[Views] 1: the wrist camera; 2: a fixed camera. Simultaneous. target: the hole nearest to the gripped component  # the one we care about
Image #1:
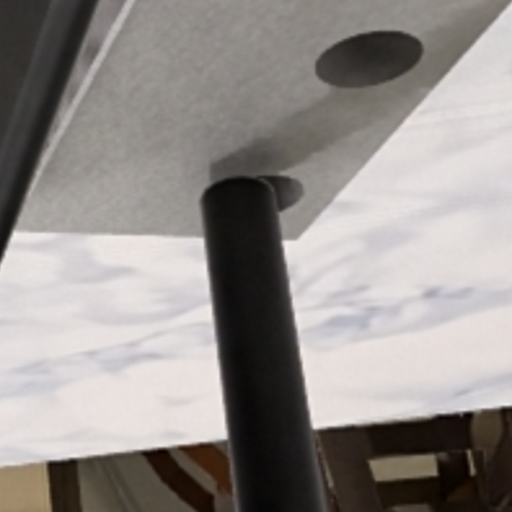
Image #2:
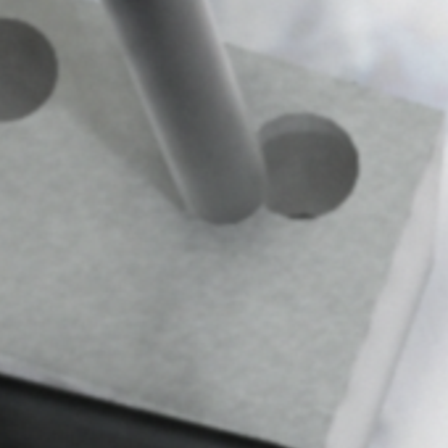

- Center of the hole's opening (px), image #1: (257, 197)
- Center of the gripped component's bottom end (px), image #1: (236, 195)
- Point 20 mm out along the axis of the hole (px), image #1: (279, 310)
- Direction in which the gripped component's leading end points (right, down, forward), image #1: [-0.02, -0.76, 0.65]
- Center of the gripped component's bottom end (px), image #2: (225, 184)
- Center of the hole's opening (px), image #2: (301, 165)
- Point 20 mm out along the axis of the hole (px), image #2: (302, 106)
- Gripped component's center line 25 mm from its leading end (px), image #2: (200, 120)
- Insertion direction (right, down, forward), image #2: [0.00, 0.38, 0.92]
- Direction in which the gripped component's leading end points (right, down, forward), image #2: [0.12, 0.33, 0.94]
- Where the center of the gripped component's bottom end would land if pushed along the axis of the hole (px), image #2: (225, 196)
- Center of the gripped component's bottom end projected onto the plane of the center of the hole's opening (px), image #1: (232, 172)
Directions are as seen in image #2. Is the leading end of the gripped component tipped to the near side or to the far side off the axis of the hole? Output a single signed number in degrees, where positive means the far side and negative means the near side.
3
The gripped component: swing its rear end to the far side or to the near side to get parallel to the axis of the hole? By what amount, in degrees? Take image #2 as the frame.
3° to the far side
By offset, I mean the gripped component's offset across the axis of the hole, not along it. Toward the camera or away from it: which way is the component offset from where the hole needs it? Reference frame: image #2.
Toward
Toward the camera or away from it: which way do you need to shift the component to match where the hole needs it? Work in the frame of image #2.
Away
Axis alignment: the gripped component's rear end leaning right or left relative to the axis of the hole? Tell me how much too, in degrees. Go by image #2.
7° left
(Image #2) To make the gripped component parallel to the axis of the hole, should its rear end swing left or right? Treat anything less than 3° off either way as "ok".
Right
